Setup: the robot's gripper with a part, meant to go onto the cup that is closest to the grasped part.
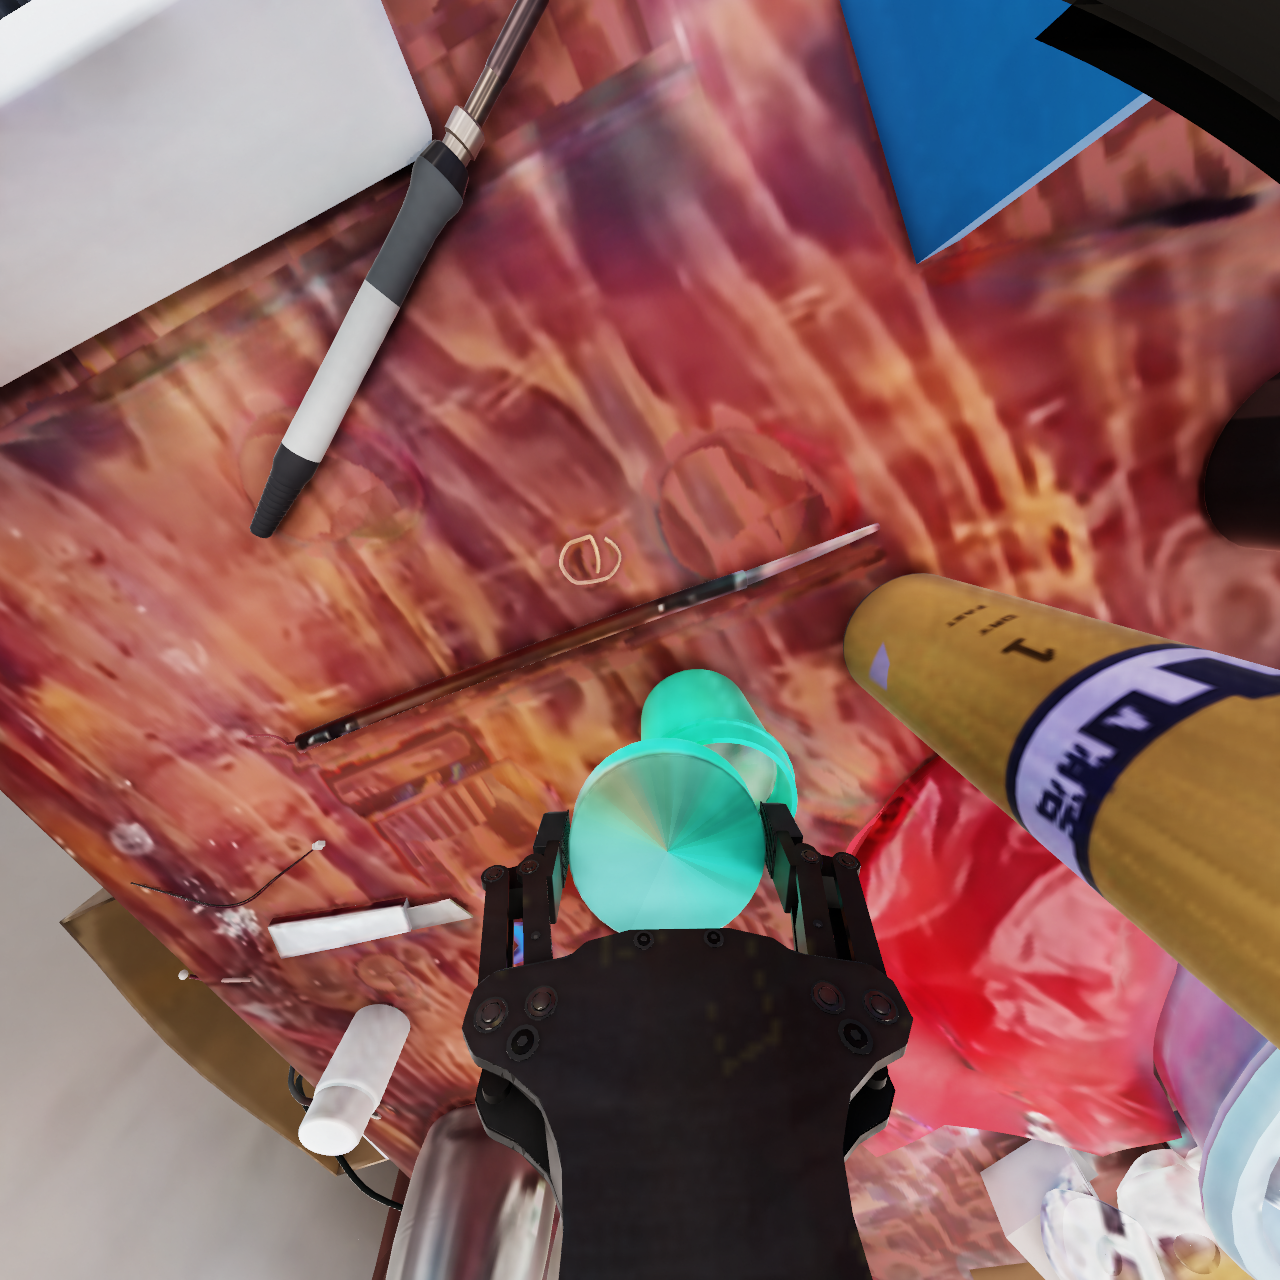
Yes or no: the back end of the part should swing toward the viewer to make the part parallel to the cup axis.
no

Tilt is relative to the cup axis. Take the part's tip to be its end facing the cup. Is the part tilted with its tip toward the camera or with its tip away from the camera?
It's tilted 14° with its tip away from the camera.

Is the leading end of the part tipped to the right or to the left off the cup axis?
left
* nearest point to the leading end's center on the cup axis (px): [723, 824]
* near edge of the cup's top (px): [707, 738]
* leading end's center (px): [664, 828]
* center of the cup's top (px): [719, 807]
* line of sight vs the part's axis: 27 deg
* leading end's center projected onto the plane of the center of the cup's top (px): [662, 810]
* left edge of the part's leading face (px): [573, 845]
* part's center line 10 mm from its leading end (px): [666, 842]
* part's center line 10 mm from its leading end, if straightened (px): [666, 849]
